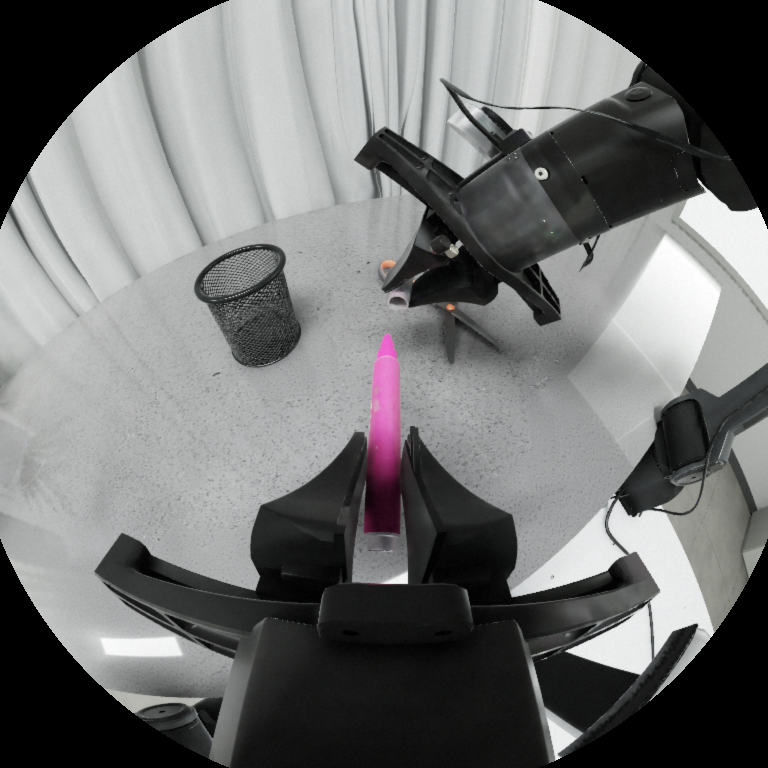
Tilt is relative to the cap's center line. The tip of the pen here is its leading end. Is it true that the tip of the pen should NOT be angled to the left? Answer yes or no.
yes
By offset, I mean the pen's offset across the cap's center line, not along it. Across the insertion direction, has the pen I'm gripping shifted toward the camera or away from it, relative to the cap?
It has shifted toward the camera.
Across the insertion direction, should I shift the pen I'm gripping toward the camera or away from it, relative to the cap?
I should shift it away from the camera.
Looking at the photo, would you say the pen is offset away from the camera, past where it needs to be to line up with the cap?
No
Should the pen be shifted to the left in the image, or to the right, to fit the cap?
It should be shifted to the right.
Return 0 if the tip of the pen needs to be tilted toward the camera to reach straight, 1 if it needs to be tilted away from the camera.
0
